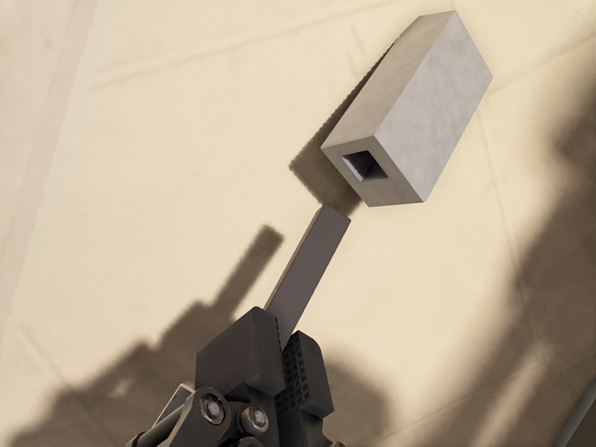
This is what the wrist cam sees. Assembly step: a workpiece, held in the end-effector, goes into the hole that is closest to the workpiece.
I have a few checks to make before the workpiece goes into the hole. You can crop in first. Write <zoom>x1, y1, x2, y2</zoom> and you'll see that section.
<zoom>180, 110, 430, 360</zoom>
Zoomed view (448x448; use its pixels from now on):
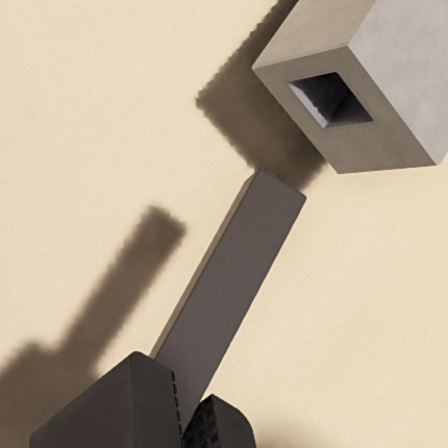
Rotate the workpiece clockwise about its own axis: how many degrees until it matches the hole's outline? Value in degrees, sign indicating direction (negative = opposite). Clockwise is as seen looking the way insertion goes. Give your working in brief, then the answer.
Across its leading end, its midline runs from [252, 173] to [300, 201]
Matched to the hole, that would run from [257, 171] to [294, 202]
So it's rolled about 26° anticlockwise
=> +26
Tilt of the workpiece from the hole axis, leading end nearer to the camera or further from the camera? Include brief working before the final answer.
If it were straight, the workpiece would be seen about 62° from end-on
It's seen about 73° from end-on
Its back end leans 73 - 62 = 11° further from the camera, so its leading end points nearer to the camera
=> Nearer
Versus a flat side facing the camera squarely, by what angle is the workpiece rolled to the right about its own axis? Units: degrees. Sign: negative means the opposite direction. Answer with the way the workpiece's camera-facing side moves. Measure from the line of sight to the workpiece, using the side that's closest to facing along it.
+7
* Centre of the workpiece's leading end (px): [276, 187]
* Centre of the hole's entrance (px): [329, 101]
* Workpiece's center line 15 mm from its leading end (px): [223, 281]
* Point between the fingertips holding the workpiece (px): [142, 417]
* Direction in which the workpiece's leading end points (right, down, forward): [0.49, -0.84, 0.24]
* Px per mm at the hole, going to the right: 6.9
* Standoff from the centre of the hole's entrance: 16.8 mm
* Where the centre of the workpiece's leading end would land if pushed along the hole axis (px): [331, 101]
